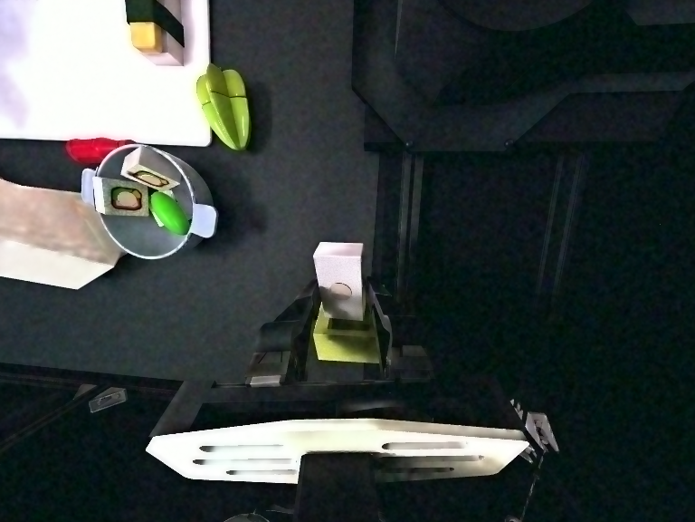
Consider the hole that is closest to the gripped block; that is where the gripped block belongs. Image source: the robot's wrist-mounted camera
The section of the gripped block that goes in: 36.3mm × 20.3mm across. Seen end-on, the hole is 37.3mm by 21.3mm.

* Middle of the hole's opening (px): (349, 320)
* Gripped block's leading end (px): (345, 311)
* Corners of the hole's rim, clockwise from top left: (330, 310), (369, 312), (369, 331), (327, 329)
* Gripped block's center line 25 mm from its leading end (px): (343, 291)
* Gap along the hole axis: 1 mm
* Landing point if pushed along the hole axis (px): (345, 312)
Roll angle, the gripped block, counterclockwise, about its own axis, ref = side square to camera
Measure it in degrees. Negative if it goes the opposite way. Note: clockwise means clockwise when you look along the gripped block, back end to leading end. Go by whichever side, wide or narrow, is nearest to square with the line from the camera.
-15
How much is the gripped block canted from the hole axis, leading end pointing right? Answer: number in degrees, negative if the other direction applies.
1
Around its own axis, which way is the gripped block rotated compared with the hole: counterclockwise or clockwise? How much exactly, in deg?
4° clockwise
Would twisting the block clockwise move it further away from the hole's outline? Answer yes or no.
Yes
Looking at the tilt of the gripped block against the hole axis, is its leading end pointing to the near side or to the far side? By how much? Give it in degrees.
0°
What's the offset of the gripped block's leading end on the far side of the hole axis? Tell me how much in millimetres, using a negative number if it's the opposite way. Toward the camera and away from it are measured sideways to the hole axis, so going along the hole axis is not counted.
10
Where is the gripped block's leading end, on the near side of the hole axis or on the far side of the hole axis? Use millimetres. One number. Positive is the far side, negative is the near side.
10
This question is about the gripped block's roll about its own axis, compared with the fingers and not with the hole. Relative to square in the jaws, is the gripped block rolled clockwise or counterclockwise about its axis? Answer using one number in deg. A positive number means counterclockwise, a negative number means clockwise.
-10
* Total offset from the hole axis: 10 mm
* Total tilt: 1°
